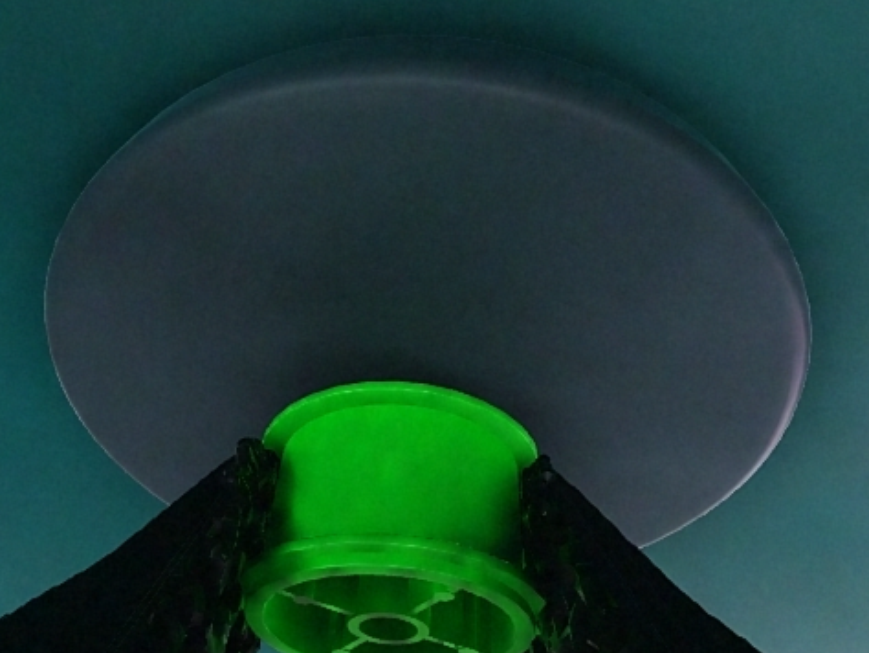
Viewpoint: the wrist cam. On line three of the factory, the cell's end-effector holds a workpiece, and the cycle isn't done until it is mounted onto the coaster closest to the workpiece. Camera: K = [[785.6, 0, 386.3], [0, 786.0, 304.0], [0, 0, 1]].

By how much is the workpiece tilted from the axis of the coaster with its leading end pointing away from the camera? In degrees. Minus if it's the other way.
-3
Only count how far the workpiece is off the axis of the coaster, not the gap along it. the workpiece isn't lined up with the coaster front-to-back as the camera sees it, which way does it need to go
back, away from the camera
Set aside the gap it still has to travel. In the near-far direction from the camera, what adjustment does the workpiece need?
Move it farther from the camera.
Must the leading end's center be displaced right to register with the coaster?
Yes
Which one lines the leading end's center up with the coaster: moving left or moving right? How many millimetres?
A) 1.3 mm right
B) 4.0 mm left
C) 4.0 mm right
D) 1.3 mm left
A
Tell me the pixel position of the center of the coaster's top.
(412, 421)
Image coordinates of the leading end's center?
(400, 455)
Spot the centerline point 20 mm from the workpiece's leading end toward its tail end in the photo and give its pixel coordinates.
(389, 614)
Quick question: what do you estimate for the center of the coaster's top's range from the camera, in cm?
11.0 cm
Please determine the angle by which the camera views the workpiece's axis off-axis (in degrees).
58°
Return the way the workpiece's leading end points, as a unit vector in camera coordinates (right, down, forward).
[0.07, -0.73, 0.68]
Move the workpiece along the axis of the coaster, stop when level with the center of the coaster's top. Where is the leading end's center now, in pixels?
(404, 399)
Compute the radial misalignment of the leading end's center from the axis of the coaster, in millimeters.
4.7 mm
